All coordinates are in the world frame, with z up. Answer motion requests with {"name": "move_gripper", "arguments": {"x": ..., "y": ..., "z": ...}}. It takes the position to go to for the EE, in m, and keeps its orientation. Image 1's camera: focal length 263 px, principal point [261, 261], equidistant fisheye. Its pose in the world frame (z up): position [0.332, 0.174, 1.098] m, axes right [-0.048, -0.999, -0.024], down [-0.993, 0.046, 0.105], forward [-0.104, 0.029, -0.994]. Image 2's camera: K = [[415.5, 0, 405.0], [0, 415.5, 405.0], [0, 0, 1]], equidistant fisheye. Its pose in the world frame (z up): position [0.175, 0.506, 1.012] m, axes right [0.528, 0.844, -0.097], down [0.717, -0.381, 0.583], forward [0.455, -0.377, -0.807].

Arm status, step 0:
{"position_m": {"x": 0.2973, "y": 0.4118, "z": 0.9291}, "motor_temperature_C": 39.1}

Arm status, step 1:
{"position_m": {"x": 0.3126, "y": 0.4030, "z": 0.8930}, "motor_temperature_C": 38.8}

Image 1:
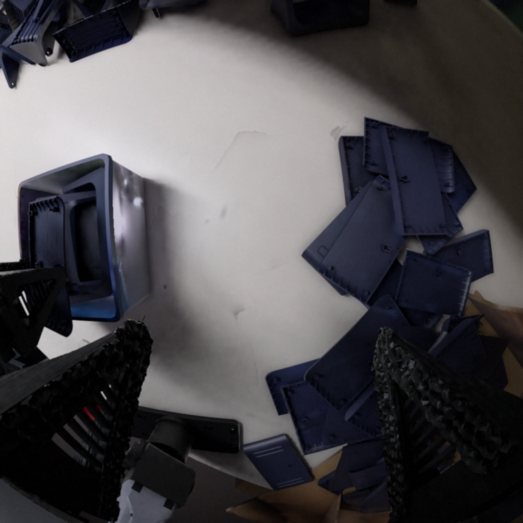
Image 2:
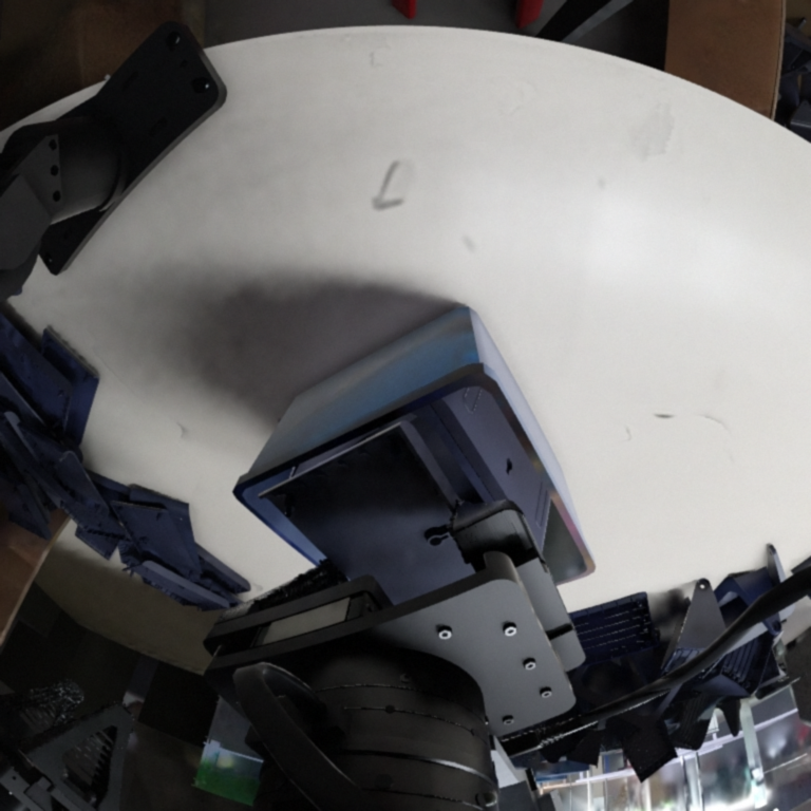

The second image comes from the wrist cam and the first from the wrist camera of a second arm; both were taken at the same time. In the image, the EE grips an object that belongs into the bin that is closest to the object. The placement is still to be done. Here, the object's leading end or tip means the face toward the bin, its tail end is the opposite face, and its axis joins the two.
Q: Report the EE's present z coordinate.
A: 0.8930
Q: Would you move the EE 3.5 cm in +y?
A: {"name": "move_gripper", "arguments": {"x": 0.3126, "y": 0.4380, "z": 0.8930}}
